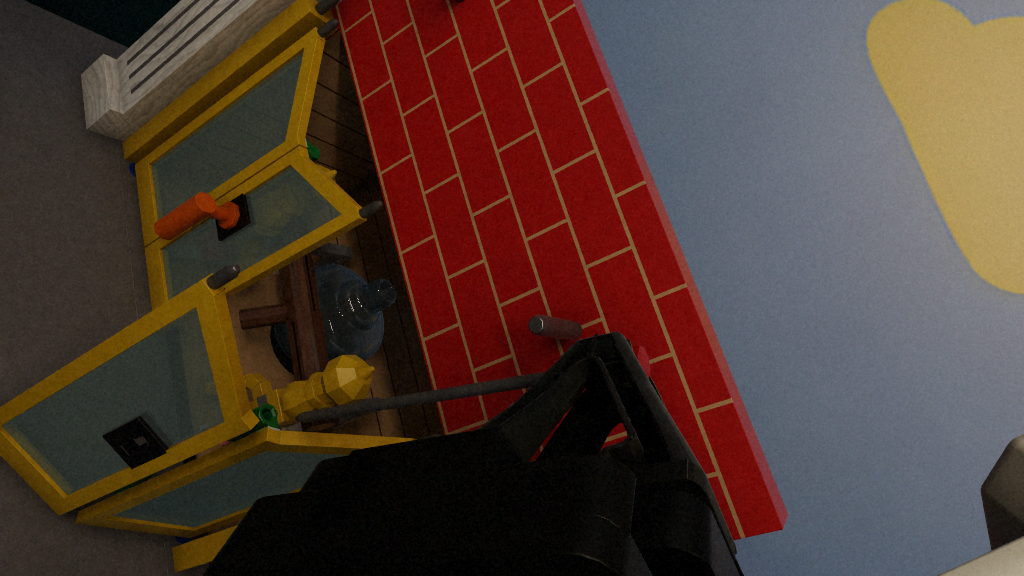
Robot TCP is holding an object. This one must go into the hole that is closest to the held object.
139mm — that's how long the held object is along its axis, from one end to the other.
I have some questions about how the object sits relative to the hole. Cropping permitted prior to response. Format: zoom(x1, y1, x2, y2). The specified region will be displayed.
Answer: zoom(250, 380, 360, 490)
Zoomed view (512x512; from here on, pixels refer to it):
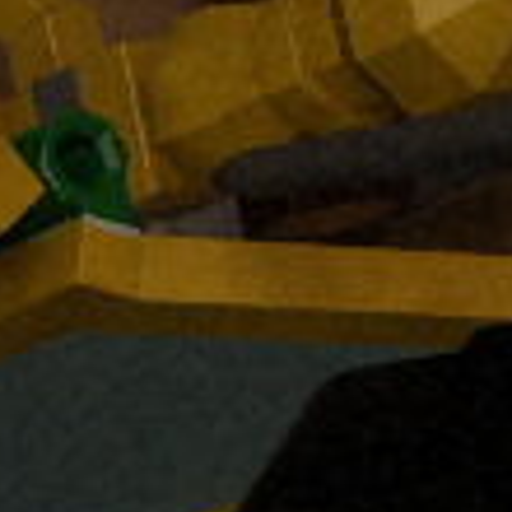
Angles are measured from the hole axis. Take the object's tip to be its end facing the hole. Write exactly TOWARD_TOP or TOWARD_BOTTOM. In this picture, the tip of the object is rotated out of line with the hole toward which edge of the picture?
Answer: TOWARD_TOP
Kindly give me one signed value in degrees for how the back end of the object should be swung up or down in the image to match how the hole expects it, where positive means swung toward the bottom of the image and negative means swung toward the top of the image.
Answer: -9.6°
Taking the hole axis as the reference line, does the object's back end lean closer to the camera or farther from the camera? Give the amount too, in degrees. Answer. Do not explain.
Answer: 4.6 degrees closer
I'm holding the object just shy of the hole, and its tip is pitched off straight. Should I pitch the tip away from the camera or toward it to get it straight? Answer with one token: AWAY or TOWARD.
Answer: TOWARD
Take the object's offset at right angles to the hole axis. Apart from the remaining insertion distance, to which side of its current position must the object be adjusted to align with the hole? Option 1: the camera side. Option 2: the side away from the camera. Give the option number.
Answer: 2
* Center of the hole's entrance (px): [86, 158]
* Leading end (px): [217, 178]
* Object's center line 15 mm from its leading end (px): [346, 157]
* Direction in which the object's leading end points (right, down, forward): [-0.86, 0.21, 0.47]
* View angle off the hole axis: 42.4 degrees
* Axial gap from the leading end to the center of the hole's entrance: 15.7 mm
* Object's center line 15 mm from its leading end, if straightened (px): [346, 123]
